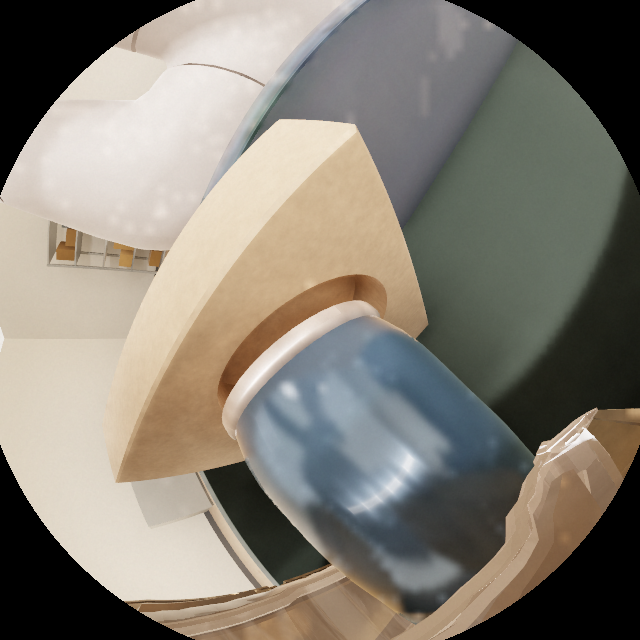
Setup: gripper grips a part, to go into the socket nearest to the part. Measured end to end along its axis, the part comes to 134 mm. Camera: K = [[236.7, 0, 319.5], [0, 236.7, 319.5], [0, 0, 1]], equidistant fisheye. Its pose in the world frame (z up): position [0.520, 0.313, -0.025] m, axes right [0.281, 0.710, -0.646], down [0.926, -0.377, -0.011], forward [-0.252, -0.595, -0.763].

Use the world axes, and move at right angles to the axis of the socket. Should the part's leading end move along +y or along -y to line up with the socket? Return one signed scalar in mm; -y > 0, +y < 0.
-3

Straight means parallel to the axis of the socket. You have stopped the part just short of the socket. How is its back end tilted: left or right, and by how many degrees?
Right, 3.6°

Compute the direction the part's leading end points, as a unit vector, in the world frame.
[-0.87, -0.49, 0.08]

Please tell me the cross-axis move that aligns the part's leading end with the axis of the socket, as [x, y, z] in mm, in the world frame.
[-1.6, 3.0, -2.4]

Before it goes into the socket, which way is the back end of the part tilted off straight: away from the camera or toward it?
The back end is tilted 2.6° away from the camera.

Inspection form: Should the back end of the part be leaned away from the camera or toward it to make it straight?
The back end should be leaned 2.6° toward the camera.

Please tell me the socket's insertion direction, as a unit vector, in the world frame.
[-0.88, -0.48, 0.00]

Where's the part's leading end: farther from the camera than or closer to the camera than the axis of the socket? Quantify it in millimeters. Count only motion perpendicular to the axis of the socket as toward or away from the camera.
0 mm
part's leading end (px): (306, 376)
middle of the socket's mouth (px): (313, 361)
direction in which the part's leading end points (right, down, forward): [-0.64, -0.62, 0.45]
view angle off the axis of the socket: 66.4°
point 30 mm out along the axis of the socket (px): (386, 447)
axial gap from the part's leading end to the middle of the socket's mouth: 2 mm
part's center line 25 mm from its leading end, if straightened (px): (365, 449)
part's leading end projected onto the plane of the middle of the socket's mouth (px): (302, 370)
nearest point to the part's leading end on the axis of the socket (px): (318, 366)
